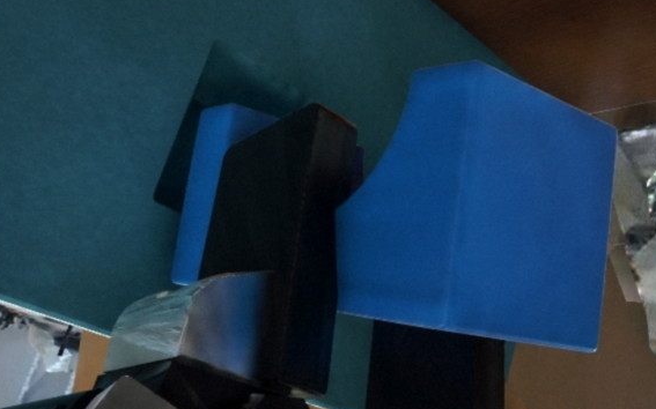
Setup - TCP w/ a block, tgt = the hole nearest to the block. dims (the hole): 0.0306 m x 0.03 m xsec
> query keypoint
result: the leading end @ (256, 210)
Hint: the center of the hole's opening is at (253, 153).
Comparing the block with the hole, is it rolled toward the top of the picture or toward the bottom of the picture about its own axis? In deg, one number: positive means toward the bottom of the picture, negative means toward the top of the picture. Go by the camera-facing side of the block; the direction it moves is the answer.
11.4
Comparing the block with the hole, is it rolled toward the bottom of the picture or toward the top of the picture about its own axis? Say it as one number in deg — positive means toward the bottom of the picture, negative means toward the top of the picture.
11.4
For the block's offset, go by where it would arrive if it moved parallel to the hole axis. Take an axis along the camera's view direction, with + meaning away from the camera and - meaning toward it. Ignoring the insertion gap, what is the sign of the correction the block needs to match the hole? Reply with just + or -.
+
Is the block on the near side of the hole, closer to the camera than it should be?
Yes
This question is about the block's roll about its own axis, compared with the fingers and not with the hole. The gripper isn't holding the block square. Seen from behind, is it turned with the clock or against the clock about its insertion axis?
It's turned against the clock.
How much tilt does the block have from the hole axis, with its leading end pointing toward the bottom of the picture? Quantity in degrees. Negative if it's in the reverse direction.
0.2
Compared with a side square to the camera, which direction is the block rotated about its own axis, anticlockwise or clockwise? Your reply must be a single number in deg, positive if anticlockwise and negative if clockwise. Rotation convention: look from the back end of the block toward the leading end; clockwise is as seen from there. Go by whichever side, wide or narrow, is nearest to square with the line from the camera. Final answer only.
-11.1
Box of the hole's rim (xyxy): [150, 36, 338, 263]
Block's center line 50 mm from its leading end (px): (474, 211)
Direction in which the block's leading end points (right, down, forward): [-0.63, 0.03, 0.77]
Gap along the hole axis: 1.4 mm
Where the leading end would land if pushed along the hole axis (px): (252, 210)
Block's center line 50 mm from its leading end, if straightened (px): (476, 212)
